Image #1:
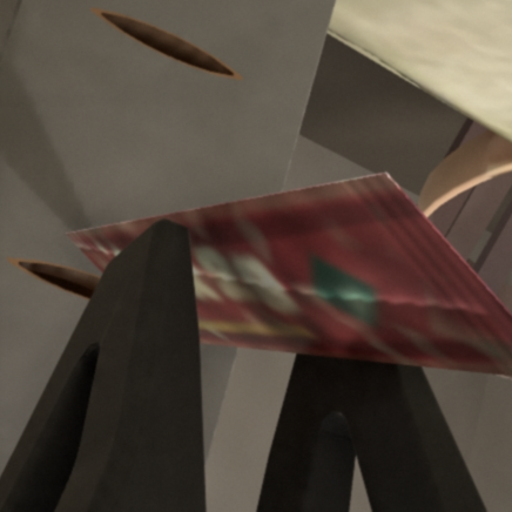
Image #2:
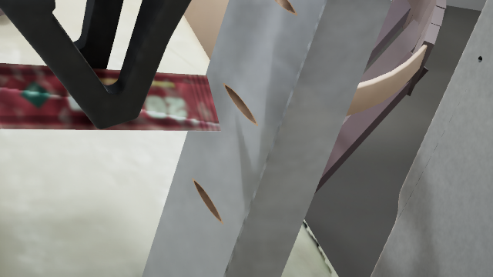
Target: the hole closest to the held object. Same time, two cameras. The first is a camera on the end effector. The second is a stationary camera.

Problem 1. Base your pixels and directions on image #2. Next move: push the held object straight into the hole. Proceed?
Yes. It's lined up and straight, so push it straight in.
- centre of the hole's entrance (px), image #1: [93, 287]
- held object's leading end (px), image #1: [117, 287]
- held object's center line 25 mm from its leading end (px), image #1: [181, 286]
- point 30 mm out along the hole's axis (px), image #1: [164, 284]
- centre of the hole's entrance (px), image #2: [240, 103]
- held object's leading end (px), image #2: [214, 102]
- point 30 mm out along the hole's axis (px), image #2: [167, 102]
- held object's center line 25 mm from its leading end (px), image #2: [152, 100]
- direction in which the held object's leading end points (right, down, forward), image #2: [0.85, 0.01, 0.53]
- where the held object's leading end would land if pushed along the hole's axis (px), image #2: [239, 103]
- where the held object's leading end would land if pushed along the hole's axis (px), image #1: [94, 288]
